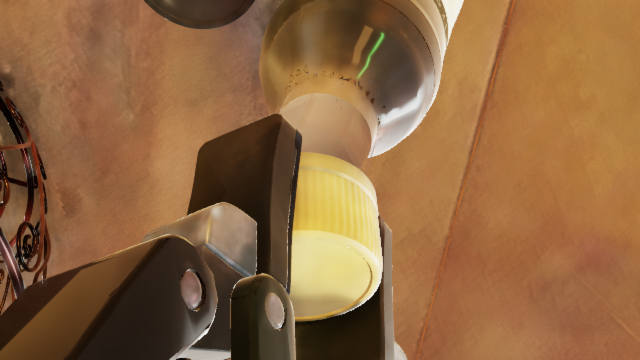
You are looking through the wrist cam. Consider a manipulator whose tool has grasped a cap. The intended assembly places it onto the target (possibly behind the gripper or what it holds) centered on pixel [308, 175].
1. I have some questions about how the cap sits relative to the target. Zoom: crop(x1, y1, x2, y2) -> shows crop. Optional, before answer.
crop(160, 40, 470, 350)
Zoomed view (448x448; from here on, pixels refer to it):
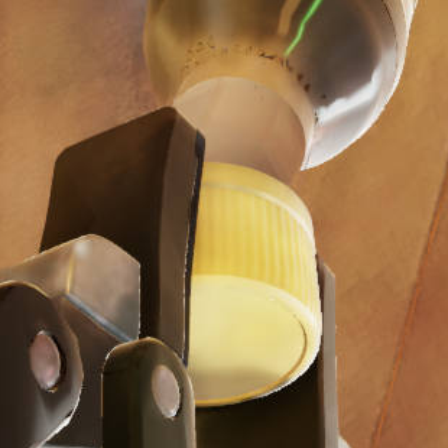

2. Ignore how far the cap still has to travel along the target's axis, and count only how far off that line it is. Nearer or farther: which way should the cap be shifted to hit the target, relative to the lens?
Farther

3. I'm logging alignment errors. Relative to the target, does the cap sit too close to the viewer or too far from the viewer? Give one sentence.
It sits too close to the viewer.

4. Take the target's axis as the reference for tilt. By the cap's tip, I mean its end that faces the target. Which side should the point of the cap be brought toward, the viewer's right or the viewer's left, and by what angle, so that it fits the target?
The viewer's right, 15.7°

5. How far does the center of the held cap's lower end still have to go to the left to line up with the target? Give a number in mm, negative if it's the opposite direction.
+0.3

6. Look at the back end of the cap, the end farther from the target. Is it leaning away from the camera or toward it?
Away
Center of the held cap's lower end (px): (201, 239)
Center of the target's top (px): (214, 196)
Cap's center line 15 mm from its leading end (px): (202, 320)
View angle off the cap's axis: 49.3°
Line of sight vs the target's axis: 35.9°
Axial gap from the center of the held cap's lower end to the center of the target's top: 15.0 mm
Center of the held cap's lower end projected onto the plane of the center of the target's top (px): (220, 185)
